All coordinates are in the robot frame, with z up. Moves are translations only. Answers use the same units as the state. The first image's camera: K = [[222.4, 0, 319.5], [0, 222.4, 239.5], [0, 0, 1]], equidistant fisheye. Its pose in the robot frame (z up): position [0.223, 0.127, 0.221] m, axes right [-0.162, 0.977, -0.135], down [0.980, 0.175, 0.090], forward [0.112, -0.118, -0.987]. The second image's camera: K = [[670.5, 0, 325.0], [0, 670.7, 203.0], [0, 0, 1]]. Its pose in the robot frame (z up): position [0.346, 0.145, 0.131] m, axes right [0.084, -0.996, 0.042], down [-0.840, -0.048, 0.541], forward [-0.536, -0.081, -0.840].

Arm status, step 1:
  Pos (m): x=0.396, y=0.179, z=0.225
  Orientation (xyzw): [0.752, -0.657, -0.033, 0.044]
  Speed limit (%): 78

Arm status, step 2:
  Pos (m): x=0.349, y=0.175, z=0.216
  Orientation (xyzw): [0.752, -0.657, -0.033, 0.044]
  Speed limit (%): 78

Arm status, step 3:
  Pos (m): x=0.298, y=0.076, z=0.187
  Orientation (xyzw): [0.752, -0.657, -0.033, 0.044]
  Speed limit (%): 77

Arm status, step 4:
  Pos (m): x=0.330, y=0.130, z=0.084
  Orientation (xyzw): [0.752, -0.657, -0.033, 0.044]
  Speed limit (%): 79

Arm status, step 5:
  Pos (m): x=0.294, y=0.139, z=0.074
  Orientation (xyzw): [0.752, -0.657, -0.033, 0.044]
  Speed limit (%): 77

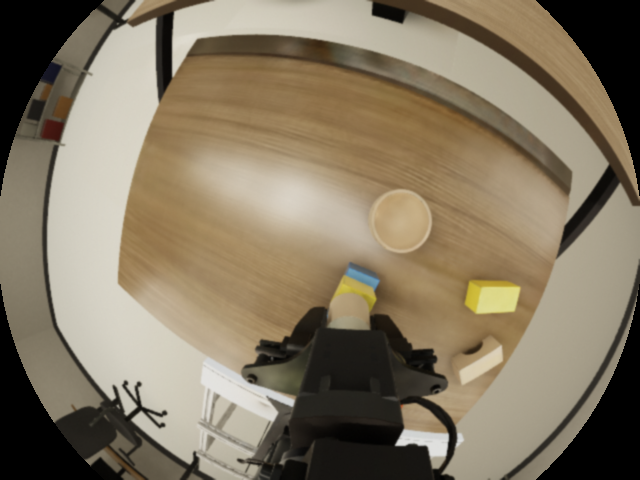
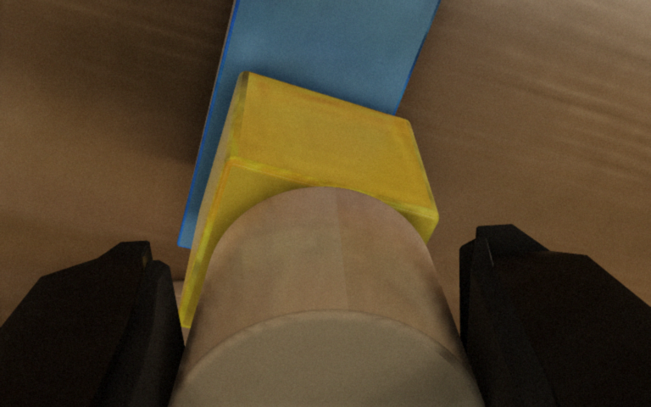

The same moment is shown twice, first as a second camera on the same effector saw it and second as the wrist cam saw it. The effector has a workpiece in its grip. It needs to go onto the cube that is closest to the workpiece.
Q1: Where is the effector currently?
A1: x=0.294, y=0.139, z=0.074

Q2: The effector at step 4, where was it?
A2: x=0.330, y=0.130, z=0.084

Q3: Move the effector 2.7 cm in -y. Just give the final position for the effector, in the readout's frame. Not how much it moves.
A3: x=0.294, y=0.112, z=0.074
